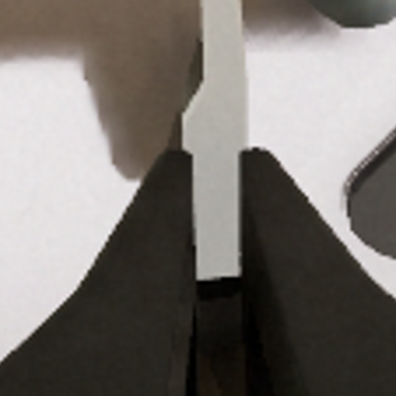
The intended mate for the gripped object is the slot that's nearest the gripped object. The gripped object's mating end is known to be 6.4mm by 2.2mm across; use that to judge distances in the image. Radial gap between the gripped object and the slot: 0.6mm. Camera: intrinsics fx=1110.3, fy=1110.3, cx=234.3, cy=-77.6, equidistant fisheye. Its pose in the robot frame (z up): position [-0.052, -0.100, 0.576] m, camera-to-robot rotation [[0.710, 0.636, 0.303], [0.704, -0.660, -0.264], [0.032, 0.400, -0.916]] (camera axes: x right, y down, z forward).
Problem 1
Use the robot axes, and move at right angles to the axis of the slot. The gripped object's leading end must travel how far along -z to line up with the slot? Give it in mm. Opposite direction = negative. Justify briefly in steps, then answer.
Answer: Move right ≈ -1.7 mm, along [0.53, 0.83, -0.19]
Move farther from the camera ≈ 1.1 mm, along [-0.10, -0.16, -0.98]
z: -1.7 × -0.19 + 1.1 × -0.98 = -0.8 mm
So: 0.8

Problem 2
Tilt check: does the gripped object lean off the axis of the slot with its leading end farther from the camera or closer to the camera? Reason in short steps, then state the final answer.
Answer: If it were straight, the gripped object would be seen about 49° from end-on
It's seen about 45° from end-on
Its rear end leans 49 - 45 = 4° closer to the camera, so its leading end points farther from the camera
So: farther

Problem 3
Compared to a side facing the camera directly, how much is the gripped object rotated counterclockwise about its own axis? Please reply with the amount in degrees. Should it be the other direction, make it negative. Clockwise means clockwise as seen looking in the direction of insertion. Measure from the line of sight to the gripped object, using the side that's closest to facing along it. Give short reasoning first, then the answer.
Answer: Across its leading end, its midline runs from [189, 277] to [247, 271]
Square to the camera, that would run from [189, 275] to [247, 273]
So it's rolled about 6° counterclockwise
So: 6

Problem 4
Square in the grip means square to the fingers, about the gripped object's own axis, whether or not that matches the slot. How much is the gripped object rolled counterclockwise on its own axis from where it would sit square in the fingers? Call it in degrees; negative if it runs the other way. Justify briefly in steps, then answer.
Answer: Across its leading end, its midline runs from [189, 277] to [247, 271]
Square in the fingers, that would run from [189, 275] to [247, 273]
So it's rolled about 5° counterclockwise
So: 5

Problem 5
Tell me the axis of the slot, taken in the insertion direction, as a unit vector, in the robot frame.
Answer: [0.84, -0.54, 0.00]

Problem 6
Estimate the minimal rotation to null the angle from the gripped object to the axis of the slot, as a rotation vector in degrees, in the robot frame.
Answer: [-2, -3, 11]

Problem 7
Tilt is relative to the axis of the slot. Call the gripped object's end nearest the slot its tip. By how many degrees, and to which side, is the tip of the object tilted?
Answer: 10° to the left

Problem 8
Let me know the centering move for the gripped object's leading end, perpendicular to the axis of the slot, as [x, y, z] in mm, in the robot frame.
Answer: [-1.0, -1.6, -0.7]

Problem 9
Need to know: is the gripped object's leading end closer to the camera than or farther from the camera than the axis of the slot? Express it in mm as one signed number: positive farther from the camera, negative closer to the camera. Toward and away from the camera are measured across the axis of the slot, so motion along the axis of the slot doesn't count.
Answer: -1.1

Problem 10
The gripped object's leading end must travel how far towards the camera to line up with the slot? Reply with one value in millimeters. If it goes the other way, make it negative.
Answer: -1.1

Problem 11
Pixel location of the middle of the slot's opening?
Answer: [206, 290]

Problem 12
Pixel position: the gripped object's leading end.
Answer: [218, 274]

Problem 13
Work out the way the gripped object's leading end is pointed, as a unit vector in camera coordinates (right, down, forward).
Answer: [0.02, 0.89, 0.45]

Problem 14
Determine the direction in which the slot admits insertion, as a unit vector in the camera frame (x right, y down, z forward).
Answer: [0.21, 0.89, 0.40]

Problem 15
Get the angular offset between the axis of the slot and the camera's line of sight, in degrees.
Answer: 49°

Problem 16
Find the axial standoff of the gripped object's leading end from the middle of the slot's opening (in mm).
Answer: 2.6 mm

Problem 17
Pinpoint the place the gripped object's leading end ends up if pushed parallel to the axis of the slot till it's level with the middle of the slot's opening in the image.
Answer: [223, 291]

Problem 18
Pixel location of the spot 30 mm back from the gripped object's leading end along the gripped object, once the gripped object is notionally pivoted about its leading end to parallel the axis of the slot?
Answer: [147, 41]

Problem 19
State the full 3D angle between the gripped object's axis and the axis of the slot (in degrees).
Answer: 12°
